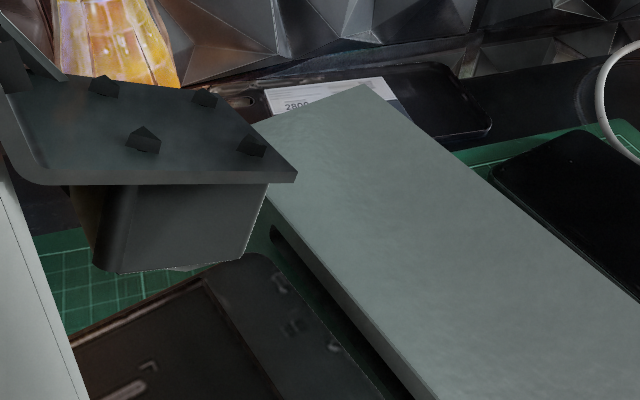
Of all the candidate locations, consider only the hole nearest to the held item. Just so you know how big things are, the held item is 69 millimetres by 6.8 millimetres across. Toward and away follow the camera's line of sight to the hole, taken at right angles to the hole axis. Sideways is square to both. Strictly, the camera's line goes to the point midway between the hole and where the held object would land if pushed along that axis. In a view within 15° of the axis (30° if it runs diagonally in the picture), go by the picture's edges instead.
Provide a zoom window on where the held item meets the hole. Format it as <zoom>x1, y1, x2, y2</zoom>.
<zoom>160, 50, 510, 400</zoom>
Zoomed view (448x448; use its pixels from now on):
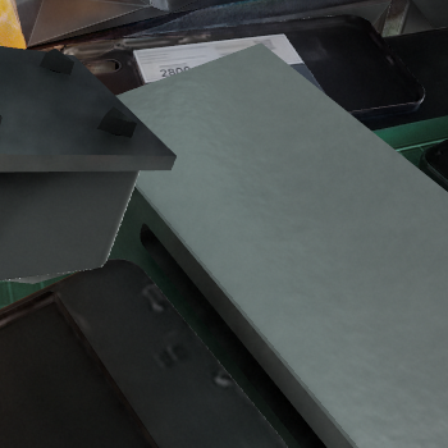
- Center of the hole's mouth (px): (229, 342)
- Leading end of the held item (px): (210, 349)
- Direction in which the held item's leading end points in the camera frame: [0.82, -0.39, 0.42]
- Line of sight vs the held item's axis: 71°
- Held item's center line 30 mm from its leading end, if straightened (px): (83, 425)
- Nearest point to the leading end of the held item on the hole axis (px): (220, 348)
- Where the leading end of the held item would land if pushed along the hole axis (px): (219, 344)

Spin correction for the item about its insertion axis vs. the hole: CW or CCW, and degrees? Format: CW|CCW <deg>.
CW 5

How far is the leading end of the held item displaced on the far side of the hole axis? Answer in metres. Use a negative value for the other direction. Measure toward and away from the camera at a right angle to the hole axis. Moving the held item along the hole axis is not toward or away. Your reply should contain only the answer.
0.0056

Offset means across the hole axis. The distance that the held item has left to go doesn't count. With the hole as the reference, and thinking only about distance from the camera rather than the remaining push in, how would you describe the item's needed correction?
Closer to the camera

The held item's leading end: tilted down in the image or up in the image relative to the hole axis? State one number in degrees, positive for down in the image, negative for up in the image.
0

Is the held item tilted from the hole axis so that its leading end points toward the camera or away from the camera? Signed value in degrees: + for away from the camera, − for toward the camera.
0
